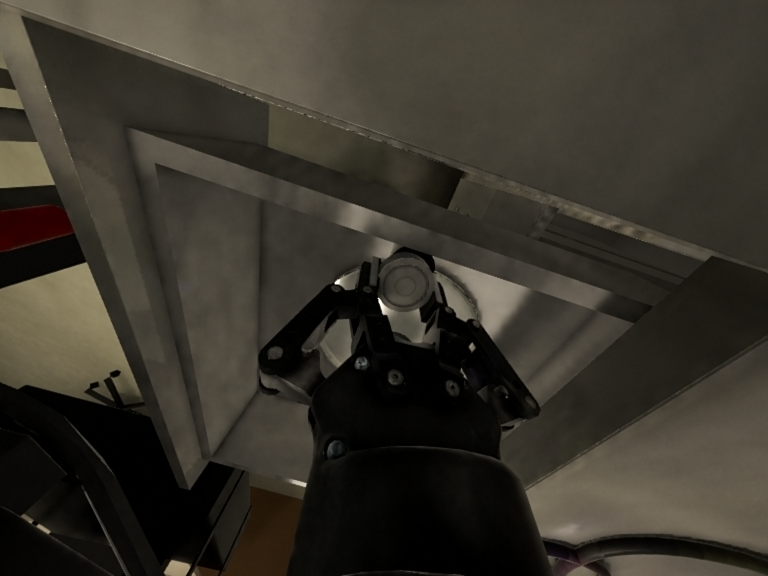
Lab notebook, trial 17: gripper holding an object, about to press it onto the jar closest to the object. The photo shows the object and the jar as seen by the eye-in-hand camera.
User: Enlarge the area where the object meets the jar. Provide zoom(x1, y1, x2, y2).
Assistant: zoom(330, 200, 460, 330)
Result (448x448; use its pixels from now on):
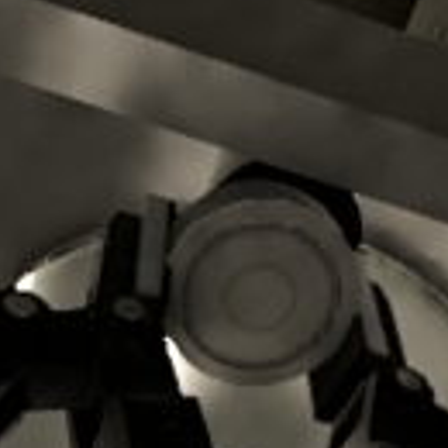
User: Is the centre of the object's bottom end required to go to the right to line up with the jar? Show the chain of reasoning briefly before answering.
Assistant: Leading end at (251, 273), jar at (280, 233)
Gap along the axis ≈ 32.7 mm
Pushed straight on, it lands at (256, 214)
Its miss has a component of 25.2 px to the left
Scale that way ≈ 4.01 px/mm
Offset = 25.2 / 4.01 = 6.3 mm
So: Yes
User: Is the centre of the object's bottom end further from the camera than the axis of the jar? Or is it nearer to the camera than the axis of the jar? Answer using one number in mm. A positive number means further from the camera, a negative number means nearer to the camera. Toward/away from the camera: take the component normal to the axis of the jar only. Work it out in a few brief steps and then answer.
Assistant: Leading end at (251, 273), jar at (280, 233)
Gap along the axis ≈ 32.7 mm
Pushed straight on, it lands at (256, 214)
Its miss has a component of 17.9 px nearer to the camera
Scale that way ≈ 3.69 px/mm
Offset = 17.9 / 3.69 = 4.9 mm
So: -4.9
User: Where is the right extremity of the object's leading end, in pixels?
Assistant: (345, 270)
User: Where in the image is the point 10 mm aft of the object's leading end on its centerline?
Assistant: (257, 292)
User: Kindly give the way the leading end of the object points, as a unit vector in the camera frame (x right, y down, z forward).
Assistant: [-0.06, -0.43, 0.90]
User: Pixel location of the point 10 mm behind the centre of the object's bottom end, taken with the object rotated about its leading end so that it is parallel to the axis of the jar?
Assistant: (249, 295)
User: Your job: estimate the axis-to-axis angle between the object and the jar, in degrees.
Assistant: 10
